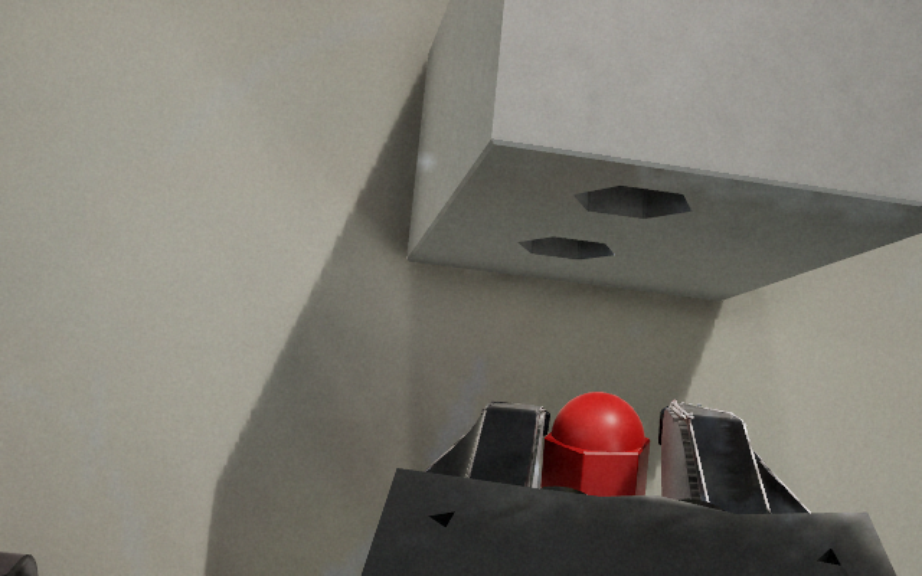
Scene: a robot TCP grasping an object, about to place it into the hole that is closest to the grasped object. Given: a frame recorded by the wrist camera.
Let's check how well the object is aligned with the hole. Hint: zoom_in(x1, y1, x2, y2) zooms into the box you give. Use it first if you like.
zoom_in(402, 56, 922, 576)
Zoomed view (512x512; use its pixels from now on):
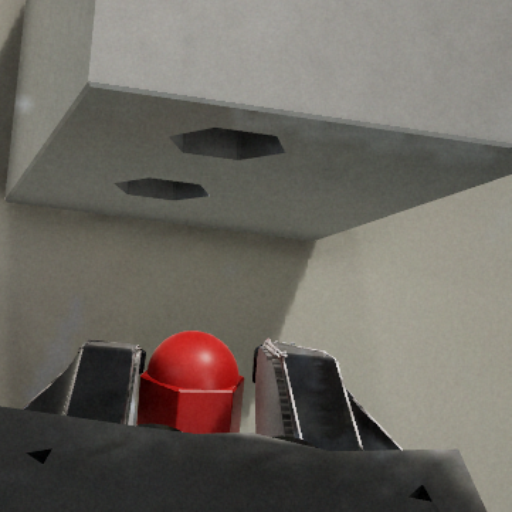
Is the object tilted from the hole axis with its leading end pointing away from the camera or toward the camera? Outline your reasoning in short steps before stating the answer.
If it were straight, the object would be seen about 85° from end-on
It's seen about 104° from end-on
Its rear end leans 104 - 85 = 19° away from the camera, so its leading end points toward the camera
So: Toward
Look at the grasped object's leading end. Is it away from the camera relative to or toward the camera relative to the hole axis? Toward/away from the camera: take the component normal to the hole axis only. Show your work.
Leading end at (196, 332), hole at (227, 144)
Gap along the axis ≈ 30.2 mm
Pushed straight in, it lands at (211, 134)
Its miss has a component of 9.7 px toward the camera
Scale that way ≈ 1.7 px/mm
Offset = 9.7 / 1.7 = 5.7 mm
So: Toward
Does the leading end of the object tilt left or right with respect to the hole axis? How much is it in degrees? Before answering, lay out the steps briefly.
Leading end at (196, 332)
10 mm back along its center line: (190, 397)
If it were straight, that would be at (191, 400)
The difference has a component of 1.2 px left
At about 6.87 px/mm, that's 1.2 / 6.87 = 0.2 mm
Its rear end leans asin(0.2 / 10) = 1° that way, so its leading end points right
So: Right, 1°
